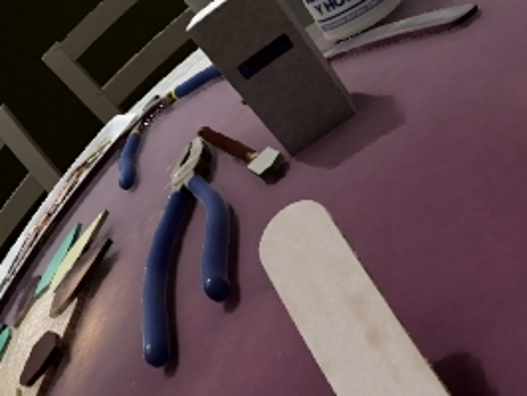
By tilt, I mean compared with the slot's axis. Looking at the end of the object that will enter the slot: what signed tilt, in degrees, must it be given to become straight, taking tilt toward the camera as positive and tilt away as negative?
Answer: -14°
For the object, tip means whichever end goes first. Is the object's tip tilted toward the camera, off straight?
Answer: Yes.
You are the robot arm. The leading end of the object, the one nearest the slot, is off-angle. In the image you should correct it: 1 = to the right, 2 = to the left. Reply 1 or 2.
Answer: 1
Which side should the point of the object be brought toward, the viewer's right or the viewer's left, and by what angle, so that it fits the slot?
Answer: The viewer's right, 18°
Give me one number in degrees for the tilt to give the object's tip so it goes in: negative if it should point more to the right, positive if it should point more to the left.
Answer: -18°
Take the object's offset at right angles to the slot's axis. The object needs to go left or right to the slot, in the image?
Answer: Left
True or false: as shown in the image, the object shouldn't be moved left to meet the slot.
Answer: False
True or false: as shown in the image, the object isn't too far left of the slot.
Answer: True
